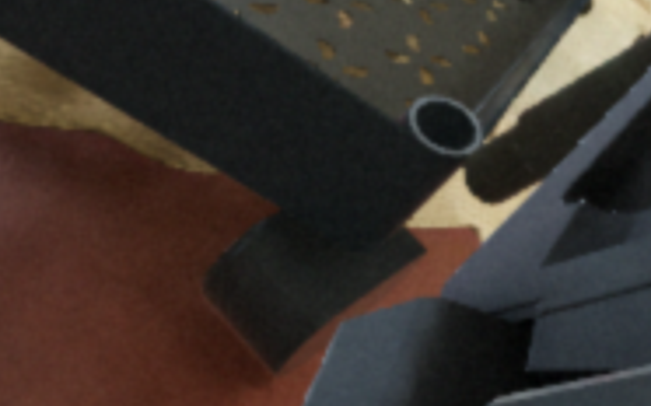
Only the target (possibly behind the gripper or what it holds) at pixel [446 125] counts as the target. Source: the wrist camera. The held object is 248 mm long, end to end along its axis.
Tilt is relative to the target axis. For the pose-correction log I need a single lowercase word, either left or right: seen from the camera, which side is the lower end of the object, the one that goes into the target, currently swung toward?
left
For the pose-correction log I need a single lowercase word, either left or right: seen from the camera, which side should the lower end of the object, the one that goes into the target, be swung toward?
right
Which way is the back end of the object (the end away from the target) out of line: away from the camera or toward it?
Toward it
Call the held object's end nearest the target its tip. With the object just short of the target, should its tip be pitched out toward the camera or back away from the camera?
Out toward the camera
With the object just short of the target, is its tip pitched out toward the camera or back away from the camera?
Back away from the camera
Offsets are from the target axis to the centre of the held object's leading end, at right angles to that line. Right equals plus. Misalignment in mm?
14.6 mm
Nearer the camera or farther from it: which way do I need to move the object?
Farther from it.
